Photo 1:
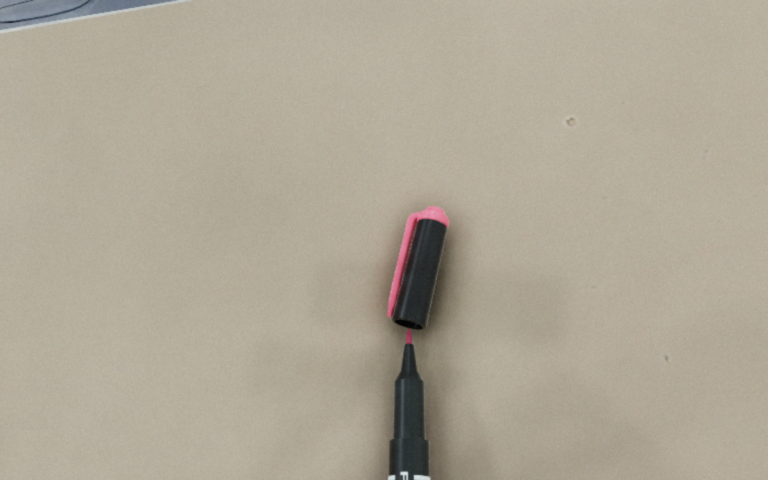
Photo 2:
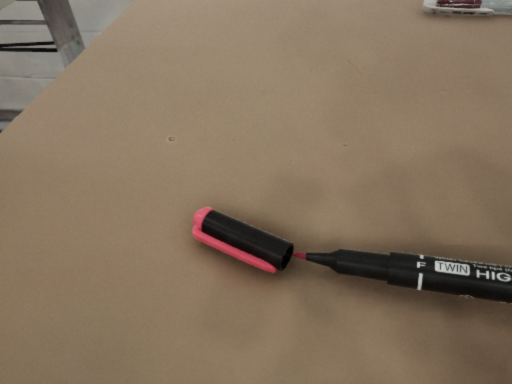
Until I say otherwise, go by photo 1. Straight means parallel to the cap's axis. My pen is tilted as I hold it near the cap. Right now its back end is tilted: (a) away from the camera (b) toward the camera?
b

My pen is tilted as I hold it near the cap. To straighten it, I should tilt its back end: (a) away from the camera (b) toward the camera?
a

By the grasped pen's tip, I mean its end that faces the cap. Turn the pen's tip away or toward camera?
toward

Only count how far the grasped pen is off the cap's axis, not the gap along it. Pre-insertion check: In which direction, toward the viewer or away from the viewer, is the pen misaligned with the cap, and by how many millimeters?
Toward the viewer, 2.1 mm

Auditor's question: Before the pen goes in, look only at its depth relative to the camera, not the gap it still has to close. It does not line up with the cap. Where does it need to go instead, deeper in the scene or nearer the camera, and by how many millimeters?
Deeper in the scene, 2.1 mm

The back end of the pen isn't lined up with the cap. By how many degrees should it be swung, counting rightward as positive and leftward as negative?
-13°

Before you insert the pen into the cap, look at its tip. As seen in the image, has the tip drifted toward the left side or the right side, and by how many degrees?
The left side, 13 degrees
